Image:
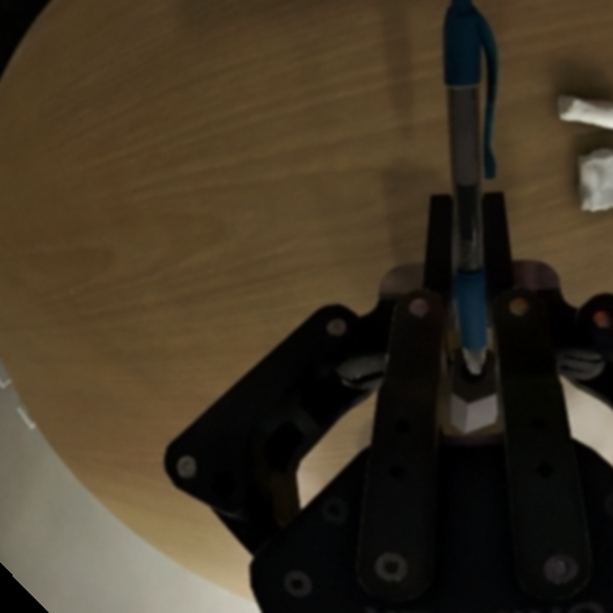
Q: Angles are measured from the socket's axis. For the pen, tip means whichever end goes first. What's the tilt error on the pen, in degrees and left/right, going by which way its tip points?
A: 6° right

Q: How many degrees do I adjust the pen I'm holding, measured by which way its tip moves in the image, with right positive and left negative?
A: -6°

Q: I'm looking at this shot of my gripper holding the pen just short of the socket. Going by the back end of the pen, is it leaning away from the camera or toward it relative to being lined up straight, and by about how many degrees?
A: Away from the camera, 14°

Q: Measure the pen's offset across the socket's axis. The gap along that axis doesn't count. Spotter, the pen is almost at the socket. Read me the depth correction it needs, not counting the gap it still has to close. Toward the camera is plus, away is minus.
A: -4.9 mm

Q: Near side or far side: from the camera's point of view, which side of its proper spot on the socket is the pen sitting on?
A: Near side
